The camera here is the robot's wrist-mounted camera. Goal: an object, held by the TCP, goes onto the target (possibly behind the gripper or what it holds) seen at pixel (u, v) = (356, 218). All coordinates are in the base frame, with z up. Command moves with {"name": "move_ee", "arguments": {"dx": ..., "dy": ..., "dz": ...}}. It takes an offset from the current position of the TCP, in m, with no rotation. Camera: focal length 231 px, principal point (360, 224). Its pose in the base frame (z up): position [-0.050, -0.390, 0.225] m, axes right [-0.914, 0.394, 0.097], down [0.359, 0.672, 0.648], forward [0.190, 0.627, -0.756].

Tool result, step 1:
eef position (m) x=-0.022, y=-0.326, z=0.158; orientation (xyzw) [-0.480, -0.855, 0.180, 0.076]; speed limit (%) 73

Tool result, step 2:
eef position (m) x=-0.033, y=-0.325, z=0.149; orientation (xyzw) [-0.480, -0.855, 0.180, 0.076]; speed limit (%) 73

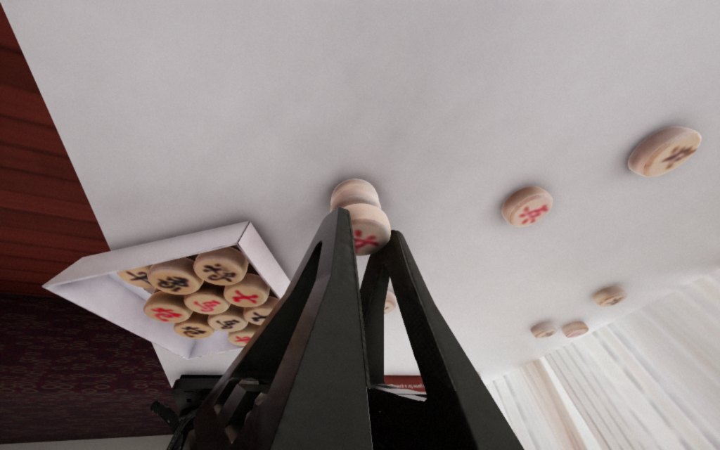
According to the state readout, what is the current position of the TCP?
x=-0.033, y=-0.325, z=0.149
